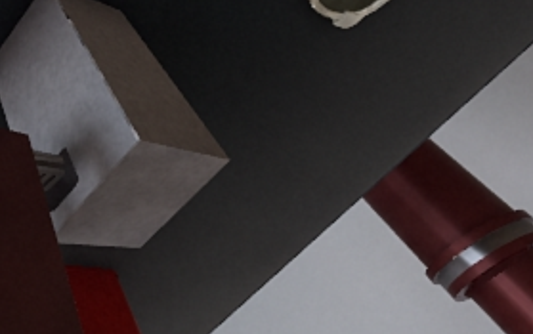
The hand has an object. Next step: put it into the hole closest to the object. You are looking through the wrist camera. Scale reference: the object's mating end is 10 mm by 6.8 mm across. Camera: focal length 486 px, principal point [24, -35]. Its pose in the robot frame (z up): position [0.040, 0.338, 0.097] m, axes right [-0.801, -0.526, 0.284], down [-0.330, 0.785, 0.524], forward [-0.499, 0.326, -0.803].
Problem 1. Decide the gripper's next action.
Turn the object 6° counterclockwise, as seen from its back end. Then push it straight in.
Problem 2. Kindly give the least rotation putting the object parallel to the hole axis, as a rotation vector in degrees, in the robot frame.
[0, 0, 0]
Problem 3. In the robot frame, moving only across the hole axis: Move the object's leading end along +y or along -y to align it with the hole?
+y
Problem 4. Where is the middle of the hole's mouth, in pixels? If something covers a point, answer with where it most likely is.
[58, 179]
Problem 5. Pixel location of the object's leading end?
[55, 173]
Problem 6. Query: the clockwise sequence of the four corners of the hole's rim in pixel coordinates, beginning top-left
[65, 145], [80, 181], [50, 214], [38, 178]
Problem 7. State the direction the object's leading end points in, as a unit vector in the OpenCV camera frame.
[0.80, 0.33, 0.50]
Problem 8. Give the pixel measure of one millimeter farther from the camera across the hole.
2.2
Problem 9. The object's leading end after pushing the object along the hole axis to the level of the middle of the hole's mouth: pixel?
[62, 174]
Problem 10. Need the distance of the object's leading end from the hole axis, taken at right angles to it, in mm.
2.3 mm
